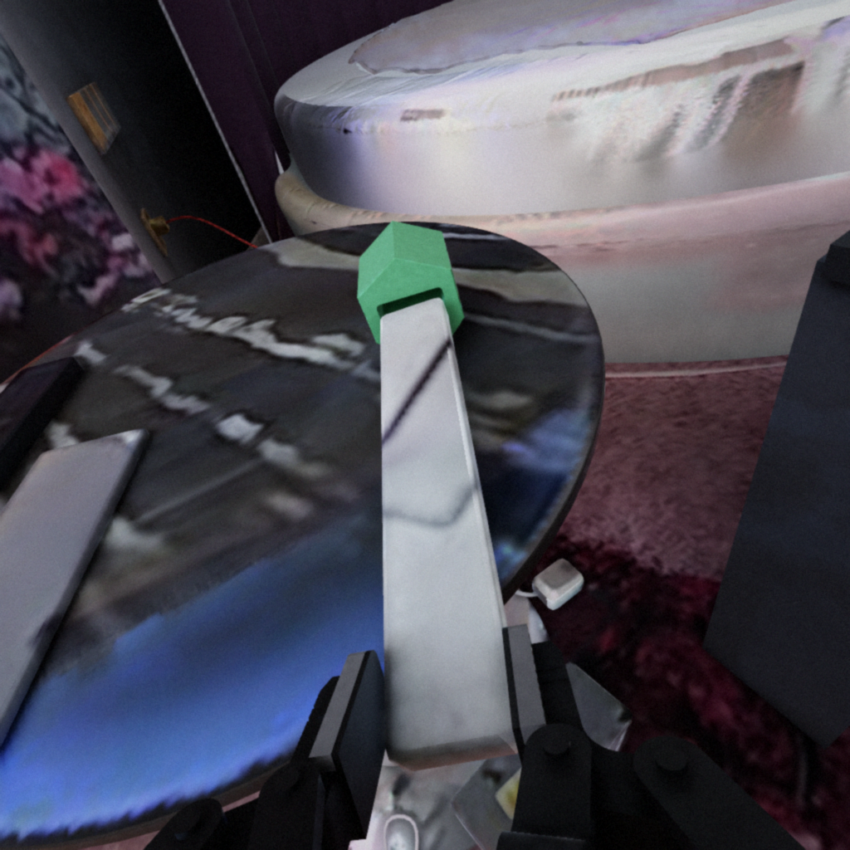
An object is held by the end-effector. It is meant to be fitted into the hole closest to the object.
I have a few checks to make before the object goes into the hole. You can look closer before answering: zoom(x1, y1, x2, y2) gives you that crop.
zoom(240, 220, 540, 520)
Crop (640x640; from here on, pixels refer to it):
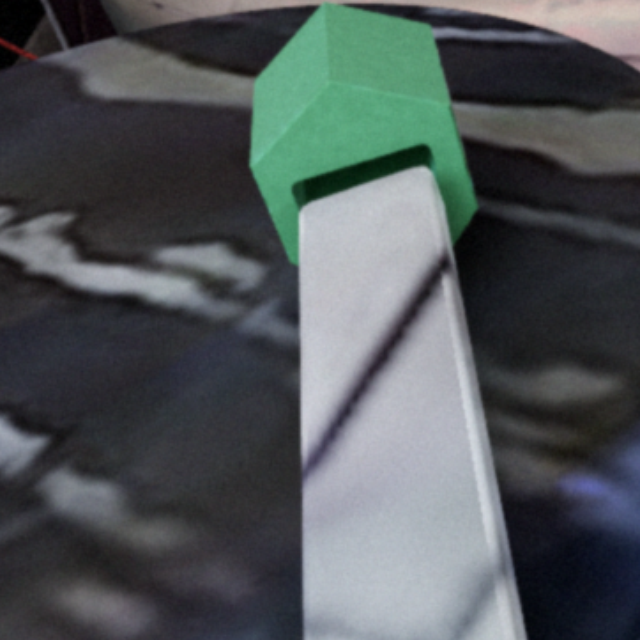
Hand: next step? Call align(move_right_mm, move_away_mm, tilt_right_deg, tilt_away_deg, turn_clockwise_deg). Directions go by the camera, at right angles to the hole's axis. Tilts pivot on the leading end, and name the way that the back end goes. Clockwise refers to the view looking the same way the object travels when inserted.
align(-0.6, -2.7, 0, -2, 2)
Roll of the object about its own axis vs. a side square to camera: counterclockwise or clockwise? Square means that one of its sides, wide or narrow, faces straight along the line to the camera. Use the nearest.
counterclockwise
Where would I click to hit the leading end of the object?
(370, 202)
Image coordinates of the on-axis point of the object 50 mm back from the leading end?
(382, 321)
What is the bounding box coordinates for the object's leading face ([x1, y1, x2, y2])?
[301, 162, 439, 239]
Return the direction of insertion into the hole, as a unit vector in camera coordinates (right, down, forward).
[-0.07, -0.67, 0.74]
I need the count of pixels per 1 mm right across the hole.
3.8
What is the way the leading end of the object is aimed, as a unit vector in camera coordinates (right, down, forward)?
[-0.07, -0.69, 0.72]
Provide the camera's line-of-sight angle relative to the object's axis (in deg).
32°
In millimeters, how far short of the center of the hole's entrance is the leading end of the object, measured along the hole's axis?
3 mm
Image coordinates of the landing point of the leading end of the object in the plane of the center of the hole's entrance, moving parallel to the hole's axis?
(370, 197)
